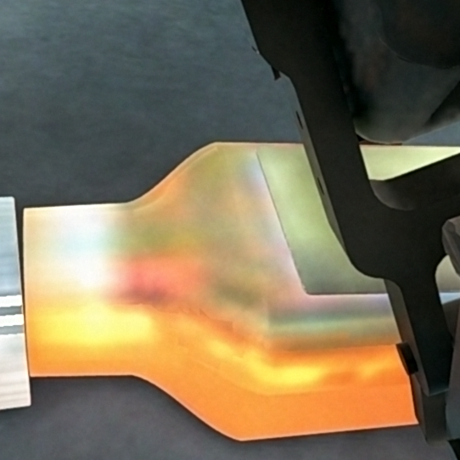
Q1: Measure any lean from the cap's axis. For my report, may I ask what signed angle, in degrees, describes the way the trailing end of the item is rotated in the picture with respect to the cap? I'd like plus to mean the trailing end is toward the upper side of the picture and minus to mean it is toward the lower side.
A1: -3°

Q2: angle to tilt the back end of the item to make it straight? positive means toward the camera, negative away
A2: -2°

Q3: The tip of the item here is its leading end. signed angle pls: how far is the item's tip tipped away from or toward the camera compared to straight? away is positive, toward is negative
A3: +2°

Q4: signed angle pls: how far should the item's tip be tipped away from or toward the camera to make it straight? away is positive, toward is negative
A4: -2°

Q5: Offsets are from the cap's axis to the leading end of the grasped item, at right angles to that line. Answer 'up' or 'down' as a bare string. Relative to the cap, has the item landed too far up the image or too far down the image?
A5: up
